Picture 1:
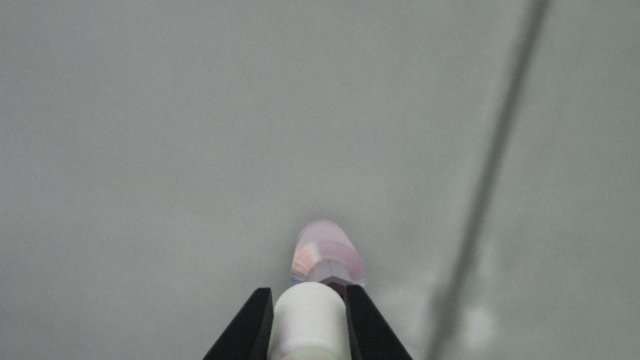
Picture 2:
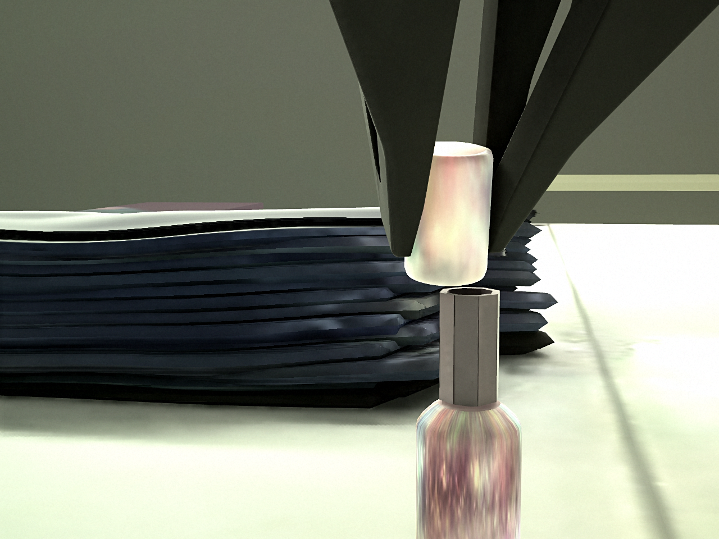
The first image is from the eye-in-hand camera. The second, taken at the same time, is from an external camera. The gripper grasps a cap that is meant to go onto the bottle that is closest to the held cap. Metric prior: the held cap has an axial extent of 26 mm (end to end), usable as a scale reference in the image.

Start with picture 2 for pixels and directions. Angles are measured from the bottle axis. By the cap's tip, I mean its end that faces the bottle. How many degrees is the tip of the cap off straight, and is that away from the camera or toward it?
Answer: 12°, away from the camera
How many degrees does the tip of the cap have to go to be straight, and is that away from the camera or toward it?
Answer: 12°, toward the camera
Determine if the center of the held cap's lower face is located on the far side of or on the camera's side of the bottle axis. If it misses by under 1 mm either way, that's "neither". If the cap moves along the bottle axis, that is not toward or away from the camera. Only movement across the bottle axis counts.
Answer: camera's side
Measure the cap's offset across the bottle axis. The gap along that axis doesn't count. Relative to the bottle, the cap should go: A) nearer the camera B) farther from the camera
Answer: B
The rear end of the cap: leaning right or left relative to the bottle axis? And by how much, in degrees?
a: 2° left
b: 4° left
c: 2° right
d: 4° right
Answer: c
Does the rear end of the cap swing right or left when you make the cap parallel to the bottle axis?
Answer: left
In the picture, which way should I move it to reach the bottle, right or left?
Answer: right
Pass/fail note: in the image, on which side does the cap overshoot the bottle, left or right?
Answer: Left
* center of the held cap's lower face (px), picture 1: (310, 313)
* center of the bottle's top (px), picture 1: (333, 302)
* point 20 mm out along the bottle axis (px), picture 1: (338, 326)
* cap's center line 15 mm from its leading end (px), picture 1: (309, 348)
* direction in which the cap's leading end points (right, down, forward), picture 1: [-0.01, -0.22, 0.98]
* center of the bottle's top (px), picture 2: (470, 291)
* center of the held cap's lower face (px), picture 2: (445, 273)
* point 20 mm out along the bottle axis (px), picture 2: (470, 194)
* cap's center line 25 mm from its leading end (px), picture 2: (450, 153)
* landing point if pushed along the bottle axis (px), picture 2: (445, 293)
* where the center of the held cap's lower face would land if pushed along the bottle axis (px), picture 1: (310, 308)
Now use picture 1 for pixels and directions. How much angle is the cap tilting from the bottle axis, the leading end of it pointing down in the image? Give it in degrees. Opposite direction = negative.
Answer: -12
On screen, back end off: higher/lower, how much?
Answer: Lower, 12°
